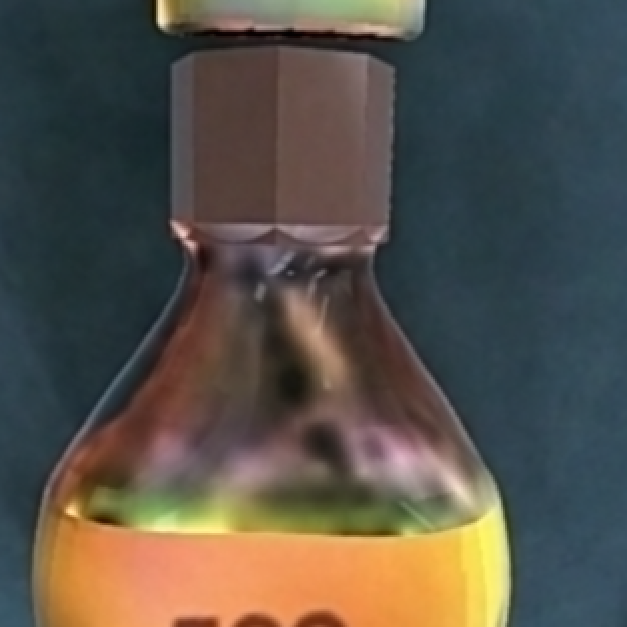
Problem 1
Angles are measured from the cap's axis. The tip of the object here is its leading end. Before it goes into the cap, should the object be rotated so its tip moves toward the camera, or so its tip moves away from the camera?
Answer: It should be rotated so its tip moves toward the camera.

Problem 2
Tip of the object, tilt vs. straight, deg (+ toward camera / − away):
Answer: -8°

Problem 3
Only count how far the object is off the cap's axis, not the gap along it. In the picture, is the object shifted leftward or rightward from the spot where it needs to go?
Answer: It's shifted leftward.

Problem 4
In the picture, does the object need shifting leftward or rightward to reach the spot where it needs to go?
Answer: It needs shifting rightward.

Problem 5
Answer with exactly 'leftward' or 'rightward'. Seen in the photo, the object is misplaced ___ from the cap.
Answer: leftward
